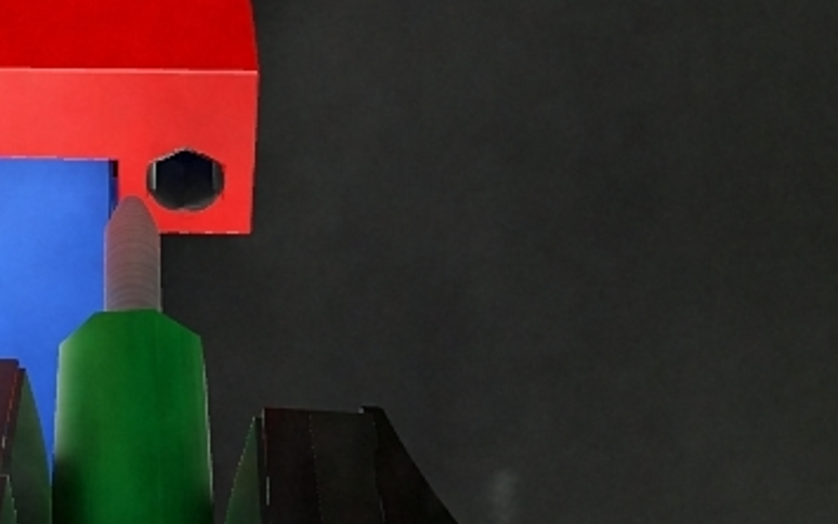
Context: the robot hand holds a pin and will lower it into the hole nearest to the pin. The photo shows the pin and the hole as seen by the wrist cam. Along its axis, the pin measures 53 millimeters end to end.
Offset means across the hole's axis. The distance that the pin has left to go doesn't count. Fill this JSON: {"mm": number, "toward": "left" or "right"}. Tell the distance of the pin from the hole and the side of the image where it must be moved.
{"mm": 6.2, "toward": "right"}

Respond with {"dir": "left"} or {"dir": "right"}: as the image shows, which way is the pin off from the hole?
{"dir": "left"}

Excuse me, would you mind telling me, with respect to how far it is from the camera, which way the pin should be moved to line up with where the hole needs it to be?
Farther from the camera

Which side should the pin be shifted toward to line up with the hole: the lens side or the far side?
the far side

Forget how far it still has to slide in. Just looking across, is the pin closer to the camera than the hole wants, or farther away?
closer
